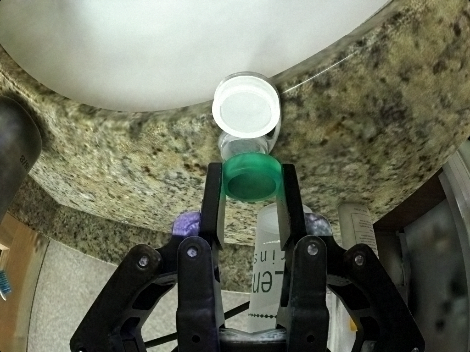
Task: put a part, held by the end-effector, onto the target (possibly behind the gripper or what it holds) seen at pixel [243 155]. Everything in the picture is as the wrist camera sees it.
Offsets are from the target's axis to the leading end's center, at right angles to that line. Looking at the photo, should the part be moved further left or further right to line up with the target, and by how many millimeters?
Further left, 5.1 mm
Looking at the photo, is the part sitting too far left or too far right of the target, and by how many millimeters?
Too far right, 5.1 mm
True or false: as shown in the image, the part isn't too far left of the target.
True
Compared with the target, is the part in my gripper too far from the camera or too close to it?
It's too close to the camera.
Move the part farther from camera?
Yes
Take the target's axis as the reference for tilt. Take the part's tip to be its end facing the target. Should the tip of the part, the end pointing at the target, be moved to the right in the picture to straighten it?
Yes
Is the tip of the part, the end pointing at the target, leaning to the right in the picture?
No
